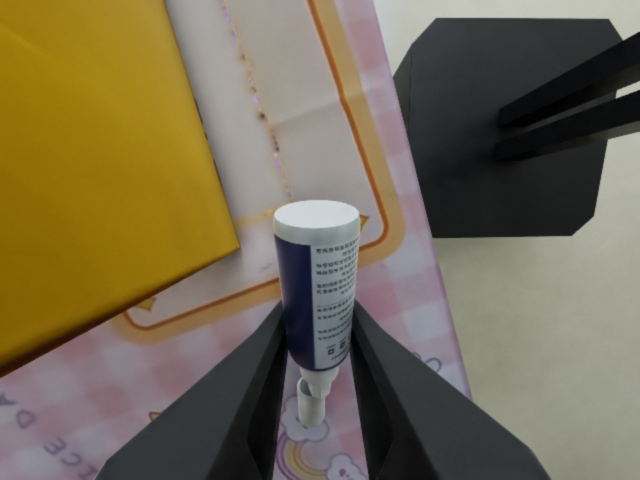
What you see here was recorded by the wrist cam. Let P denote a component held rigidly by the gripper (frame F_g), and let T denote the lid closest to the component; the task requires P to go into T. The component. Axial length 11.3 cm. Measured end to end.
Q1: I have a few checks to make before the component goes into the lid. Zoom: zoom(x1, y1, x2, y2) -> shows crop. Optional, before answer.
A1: zoom(260, 310, 400, 450)
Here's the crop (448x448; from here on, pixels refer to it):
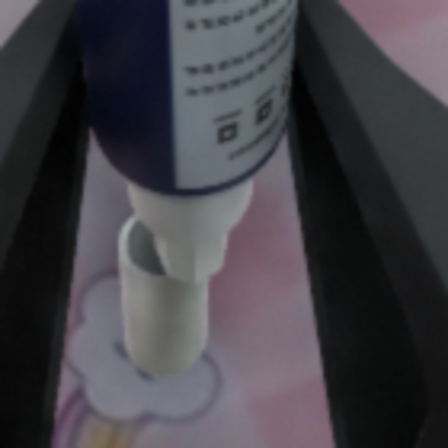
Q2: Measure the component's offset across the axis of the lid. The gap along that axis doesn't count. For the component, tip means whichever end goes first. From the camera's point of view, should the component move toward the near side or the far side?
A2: Toward the far side.
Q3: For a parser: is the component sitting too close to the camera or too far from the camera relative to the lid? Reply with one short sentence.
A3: It is too close to the camera.
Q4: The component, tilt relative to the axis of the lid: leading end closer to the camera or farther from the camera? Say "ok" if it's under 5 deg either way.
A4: farther
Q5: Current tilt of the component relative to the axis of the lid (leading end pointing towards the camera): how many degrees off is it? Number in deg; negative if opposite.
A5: -19
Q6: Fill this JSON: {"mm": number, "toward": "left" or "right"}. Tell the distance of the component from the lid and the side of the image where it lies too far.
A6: {"mm": 5.4, "toward": "right"}
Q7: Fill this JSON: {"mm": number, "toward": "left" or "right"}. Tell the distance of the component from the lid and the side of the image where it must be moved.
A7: {"mm": 5.4, "toward": "left"}
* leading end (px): [191, 243]
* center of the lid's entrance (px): [164, 240]
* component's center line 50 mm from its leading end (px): [188, 65]
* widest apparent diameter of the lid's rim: 77 px
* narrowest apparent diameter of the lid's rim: 65 px
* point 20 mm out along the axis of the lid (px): [162, 150]
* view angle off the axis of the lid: 46 deg
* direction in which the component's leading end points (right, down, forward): [0.01, 0.89, 0.46]
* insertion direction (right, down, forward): [0.01, 0.99, 0.15]
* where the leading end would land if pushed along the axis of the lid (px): [192, 266]
